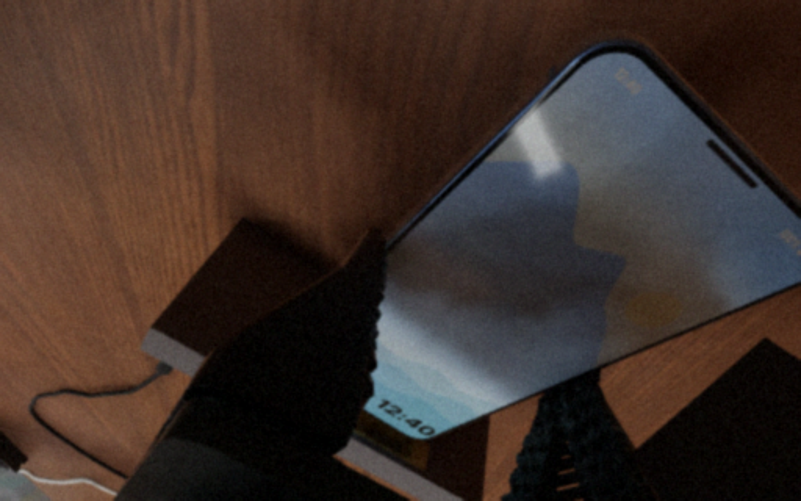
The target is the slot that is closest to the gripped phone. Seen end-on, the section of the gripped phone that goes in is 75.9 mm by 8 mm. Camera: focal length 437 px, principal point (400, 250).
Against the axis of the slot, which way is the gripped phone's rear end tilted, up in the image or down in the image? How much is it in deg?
0°

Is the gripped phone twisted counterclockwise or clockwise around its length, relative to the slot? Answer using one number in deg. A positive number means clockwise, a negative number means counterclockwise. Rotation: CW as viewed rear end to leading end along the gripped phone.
1

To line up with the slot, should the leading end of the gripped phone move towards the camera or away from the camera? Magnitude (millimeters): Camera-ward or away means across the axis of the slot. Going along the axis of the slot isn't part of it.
towards, 3.3 mm

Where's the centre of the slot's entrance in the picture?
(341, 409)

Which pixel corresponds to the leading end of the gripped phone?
(352, 395)

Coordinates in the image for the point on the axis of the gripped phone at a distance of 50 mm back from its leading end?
(421, 350)

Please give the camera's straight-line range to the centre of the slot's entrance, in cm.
20.3 cm

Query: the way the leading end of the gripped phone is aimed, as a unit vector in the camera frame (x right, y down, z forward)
[-0.56, 0.53, 0.64]

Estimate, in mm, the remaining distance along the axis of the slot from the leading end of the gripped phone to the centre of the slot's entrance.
7.3 mm

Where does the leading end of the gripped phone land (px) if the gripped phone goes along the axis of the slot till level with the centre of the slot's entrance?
(344, 400)

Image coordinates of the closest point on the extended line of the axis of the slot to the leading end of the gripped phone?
(349, 404)
